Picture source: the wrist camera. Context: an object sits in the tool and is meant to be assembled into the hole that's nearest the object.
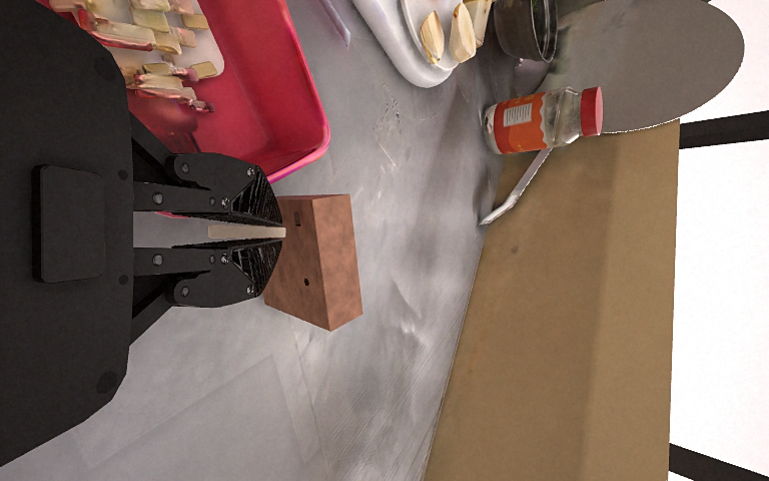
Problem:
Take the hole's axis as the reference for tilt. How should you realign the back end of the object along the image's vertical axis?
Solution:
Tilt it down
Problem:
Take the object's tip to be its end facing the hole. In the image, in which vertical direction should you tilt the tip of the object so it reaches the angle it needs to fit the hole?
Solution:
Up
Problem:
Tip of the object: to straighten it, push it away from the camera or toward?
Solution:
Toward
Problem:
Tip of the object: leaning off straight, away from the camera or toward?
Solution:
Away
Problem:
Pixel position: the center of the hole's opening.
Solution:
[297, 219]
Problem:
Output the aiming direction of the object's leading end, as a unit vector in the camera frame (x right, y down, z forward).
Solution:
[0.65, -0.01, 0.76]
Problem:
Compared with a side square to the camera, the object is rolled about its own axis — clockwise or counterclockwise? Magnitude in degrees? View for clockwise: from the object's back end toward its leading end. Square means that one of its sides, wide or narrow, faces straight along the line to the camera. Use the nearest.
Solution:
Unclear from this view: probably between 7 degrees clockwise and 33 degrees counterclockwise. I'd look again from closer, or from another side.
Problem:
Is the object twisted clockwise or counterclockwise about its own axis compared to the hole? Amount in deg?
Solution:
Can't tell exactly from this view: probably between 16 degrees clockwise and 23 degrees counterclockwise. I'd look again from closer, or from another side.
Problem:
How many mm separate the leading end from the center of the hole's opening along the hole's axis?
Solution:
10.6 mm
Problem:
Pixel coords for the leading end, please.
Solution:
[284, 232]
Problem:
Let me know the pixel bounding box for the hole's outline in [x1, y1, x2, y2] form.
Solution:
[293, 211, 300, 226]
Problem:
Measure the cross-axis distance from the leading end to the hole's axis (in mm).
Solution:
7.1 mm
